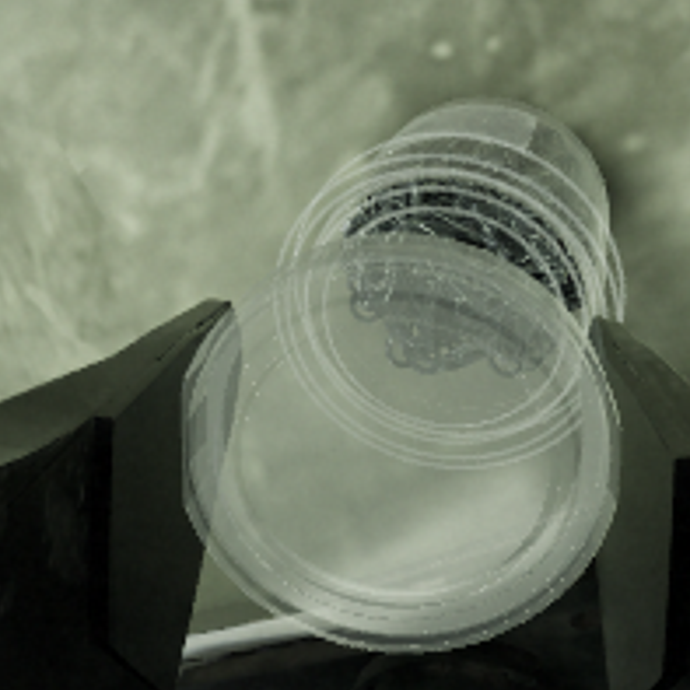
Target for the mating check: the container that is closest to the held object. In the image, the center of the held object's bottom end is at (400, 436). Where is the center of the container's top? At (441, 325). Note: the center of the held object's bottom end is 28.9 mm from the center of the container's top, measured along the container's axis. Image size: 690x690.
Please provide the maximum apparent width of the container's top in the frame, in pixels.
293 px
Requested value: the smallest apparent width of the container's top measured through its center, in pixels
253 px
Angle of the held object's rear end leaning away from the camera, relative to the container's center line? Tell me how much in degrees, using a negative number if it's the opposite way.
-13.3
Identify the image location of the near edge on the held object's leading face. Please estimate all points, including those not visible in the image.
(474, 245)
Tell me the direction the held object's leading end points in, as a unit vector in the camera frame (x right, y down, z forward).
[0.04, -0.11, 0.99]
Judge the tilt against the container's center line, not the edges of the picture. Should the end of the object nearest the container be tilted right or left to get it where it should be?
right
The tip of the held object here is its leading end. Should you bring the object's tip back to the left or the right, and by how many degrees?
The right, 4.6°
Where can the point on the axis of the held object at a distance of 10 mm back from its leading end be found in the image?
(394, 467)
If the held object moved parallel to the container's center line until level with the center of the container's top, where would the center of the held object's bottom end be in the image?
(439, 340)
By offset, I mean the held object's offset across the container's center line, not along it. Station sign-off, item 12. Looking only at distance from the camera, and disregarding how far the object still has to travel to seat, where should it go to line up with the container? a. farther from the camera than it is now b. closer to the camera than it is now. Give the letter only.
b
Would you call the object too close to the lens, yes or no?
No
